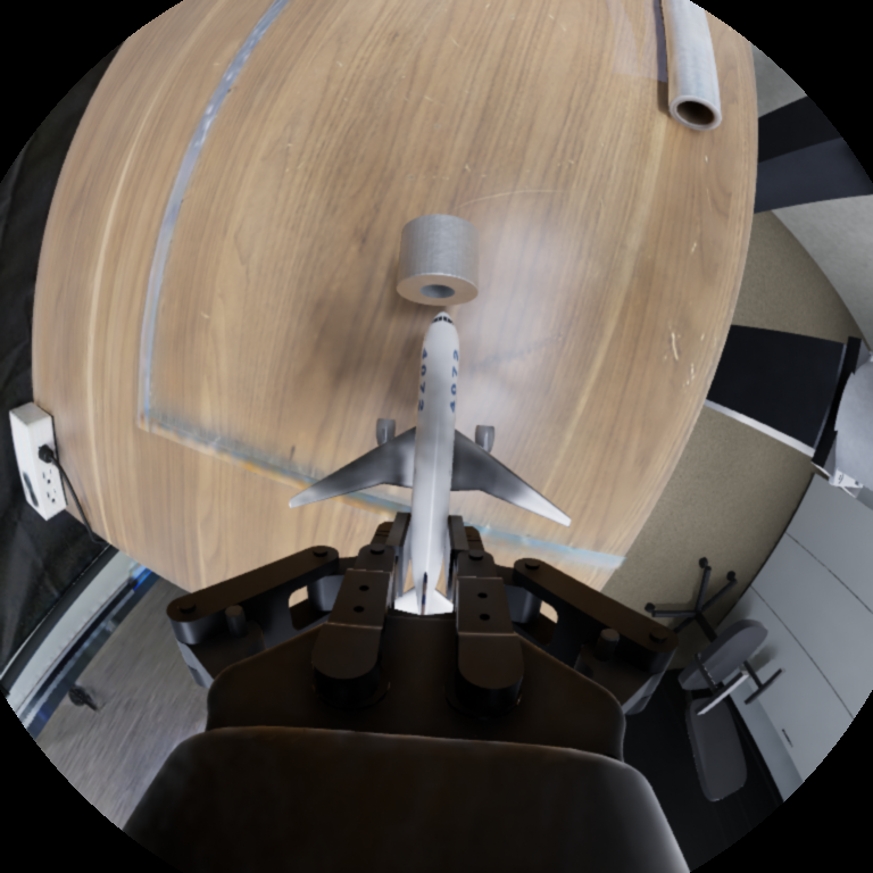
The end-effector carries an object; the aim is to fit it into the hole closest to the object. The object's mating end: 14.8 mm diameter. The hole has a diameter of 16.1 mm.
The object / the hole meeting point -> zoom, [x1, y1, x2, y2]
[360, 250, 550, 440]
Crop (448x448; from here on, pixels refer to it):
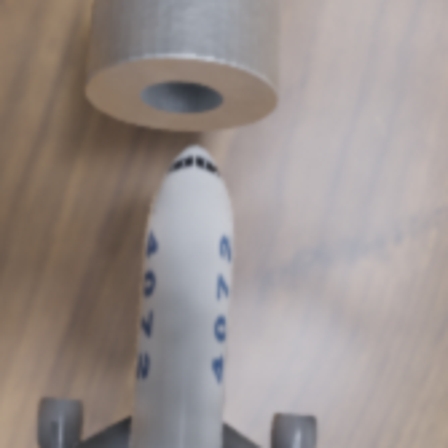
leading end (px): (195, 145)
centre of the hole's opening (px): (181, 98)
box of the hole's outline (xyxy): [139, 81, 223, 113]
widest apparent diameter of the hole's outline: 84 px
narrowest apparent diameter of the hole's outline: 31 px
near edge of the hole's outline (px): (182, 81)
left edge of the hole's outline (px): (139, 96)
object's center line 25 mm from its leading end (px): (187, 273)
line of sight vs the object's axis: 70 degrees
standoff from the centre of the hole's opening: 10.0 mm
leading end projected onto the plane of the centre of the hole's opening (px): (198, 97)
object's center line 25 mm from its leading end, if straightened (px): (188, 273)
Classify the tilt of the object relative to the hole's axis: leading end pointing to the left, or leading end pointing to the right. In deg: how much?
1 degree right
